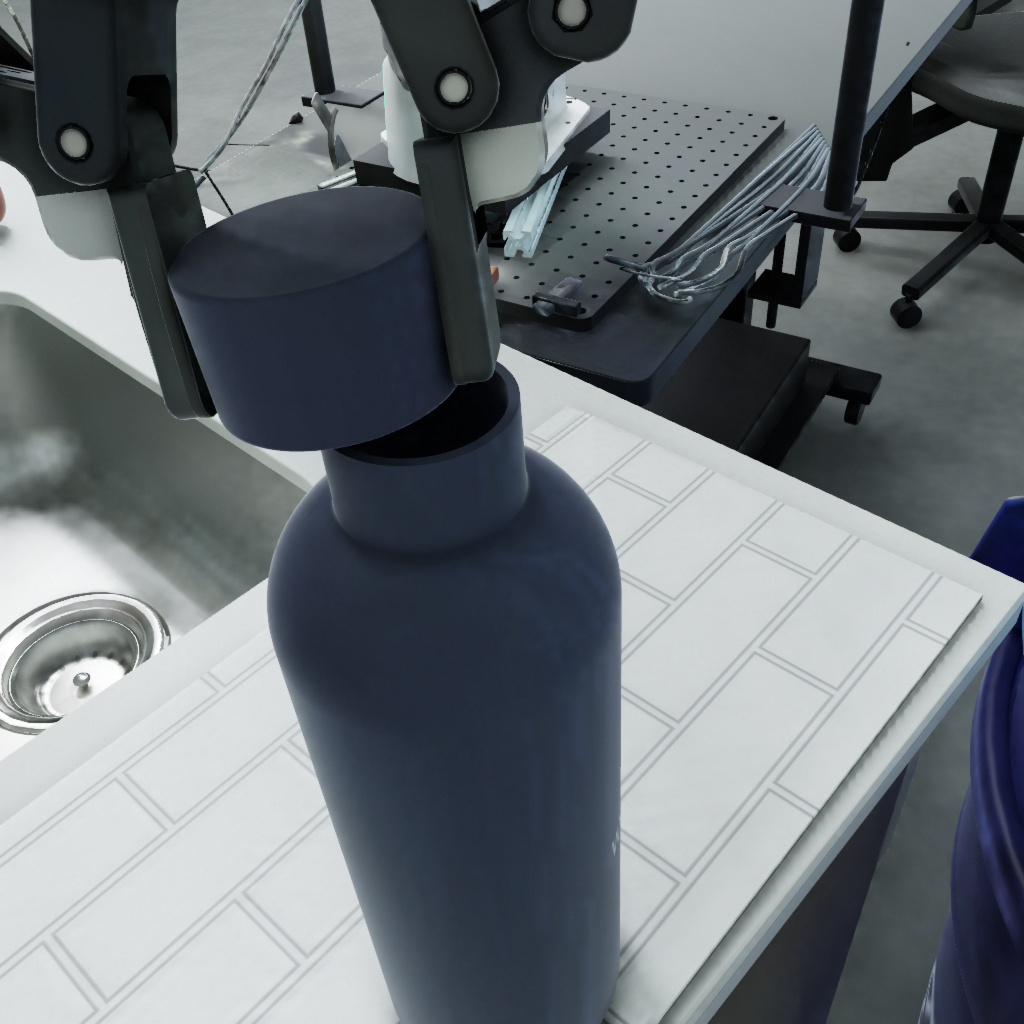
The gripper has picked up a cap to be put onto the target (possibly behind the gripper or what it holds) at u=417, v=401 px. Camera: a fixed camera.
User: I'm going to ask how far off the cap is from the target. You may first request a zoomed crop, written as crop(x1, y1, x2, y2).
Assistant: crop(70, 30, 670, 630)
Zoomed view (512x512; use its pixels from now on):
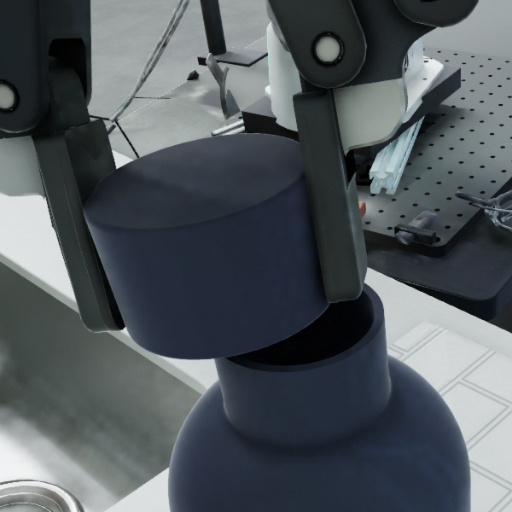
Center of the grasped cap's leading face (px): x=233, y=300
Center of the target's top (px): x=296, y=316
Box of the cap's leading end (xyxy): [127, 249, 337, 361]
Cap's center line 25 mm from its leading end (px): x=199, y=183
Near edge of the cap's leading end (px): x=239, y=357
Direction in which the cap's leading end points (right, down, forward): [0.15, 0.78, 0.60]
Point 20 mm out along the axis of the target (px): x=282, y=231
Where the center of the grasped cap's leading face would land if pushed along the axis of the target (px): x=239, y=329
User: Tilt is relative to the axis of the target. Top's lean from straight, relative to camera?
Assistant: 4.8° away from the camera.
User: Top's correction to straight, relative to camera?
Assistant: 4.8° toward the camera.
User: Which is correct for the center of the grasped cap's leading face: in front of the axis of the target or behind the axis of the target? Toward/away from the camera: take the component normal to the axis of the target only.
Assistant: In front
